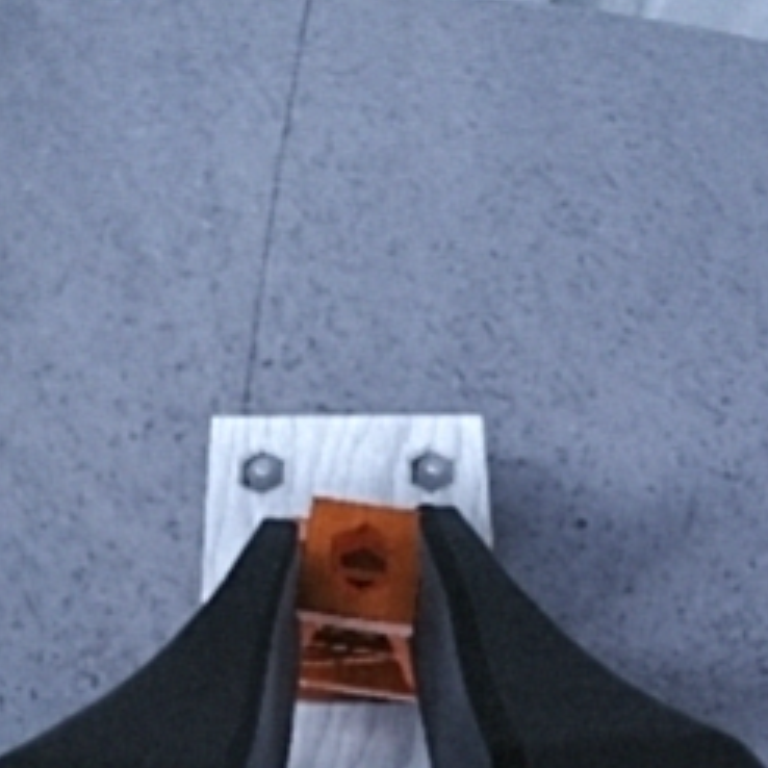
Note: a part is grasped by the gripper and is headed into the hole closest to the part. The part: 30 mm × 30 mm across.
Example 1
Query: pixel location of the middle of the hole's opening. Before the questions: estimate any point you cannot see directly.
(348, 617)
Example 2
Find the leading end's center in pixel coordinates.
(359, 613)
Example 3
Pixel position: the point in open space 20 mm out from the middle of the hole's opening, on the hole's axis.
(348, 592)
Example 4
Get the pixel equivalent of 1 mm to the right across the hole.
5.3
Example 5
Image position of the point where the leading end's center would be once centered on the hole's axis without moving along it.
(348, 616)
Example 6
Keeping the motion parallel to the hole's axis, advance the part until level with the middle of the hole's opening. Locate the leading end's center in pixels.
(359, 615)
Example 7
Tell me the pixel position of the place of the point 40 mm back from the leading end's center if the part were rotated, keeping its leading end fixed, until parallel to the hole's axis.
(362, 555)
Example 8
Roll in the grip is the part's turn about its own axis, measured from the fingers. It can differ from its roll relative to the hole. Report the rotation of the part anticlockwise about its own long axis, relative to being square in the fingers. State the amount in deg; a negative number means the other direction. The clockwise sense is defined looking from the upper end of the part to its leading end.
-9
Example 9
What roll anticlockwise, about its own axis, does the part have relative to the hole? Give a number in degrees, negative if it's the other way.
-9
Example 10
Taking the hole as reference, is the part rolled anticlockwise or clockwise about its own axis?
Clockwise
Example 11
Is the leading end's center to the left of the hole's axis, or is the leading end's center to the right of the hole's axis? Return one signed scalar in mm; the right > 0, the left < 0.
2
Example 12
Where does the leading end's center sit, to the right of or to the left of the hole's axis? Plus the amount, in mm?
Right, 2 mm
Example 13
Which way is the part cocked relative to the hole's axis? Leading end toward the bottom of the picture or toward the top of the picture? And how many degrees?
Up, 1 degree
